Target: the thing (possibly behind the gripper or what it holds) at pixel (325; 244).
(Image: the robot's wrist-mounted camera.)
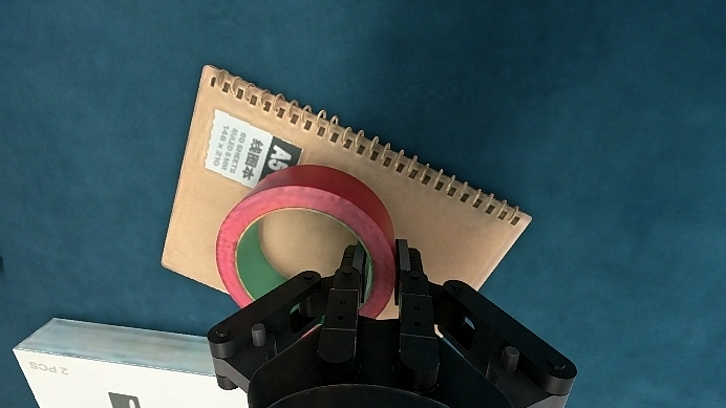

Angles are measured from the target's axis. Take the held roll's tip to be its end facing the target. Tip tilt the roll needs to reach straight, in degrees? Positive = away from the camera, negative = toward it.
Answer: +3°
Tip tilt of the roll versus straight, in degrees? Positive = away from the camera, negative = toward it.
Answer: -3°
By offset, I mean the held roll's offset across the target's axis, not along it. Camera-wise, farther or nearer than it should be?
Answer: Nearer
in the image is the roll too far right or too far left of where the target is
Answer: too far left
